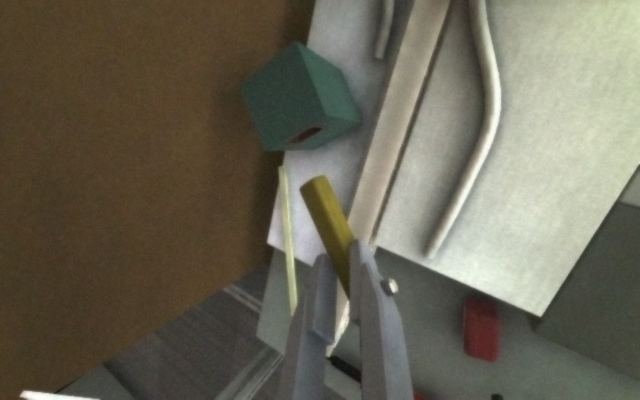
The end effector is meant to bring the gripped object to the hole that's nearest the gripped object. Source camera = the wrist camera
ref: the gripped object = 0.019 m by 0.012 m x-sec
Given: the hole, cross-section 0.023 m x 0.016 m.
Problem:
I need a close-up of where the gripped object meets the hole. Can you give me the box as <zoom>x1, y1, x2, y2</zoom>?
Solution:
<zoom>190, 60, 430, 300</zoom>
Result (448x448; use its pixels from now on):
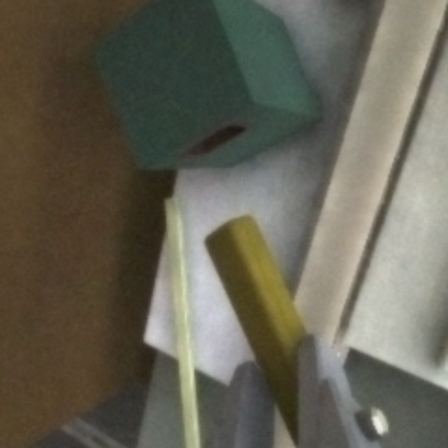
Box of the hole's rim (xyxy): [178, 125, 250, 155]

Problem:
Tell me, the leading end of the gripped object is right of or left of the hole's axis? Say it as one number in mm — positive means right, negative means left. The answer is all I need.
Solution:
-7.2

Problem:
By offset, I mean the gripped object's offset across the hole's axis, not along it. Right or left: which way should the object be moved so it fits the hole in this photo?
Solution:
right
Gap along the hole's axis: 30.5 mm
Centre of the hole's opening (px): (214, 141)

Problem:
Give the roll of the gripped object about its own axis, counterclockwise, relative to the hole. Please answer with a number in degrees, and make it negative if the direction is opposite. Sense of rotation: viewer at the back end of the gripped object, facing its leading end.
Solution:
19.9
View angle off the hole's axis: 75.8°
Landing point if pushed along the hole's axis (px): (192, 142)

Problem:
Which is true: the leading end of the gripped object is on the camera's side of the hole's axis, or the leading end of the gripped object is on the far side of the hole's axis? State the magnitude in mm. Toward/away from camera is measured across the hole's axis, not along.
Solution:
Can't tell exactly from this view: somewhere between 18.0 mm to the camera's side and 6.0 mm to the camera's side. I'd look again from closer, or from another side.
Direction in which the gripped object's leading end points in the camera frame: [-0.41, -0.91, 0.07]
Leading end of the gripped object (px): (226, 225)

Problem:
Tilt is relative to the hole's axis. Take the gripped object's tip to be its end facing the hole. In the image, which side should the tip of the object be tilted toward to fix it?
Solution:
Right

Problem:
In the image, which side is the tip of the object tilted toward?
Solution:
Left

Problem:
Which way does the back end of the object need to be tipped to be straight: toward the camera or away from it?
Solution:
The back end needs to be tipped away from the camera.

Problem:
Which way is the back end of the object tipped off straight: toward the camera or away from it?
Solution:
The back end is tipped toward the camera.

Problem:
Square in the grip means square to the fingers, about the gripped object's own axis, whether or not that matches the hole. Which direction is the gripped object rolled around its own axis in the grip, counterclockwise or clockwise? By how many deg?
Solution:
Counterclockwise, 22.9°
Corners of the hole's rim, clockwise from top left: (178, 155), (229, 125), (250, 127), (201, 155)
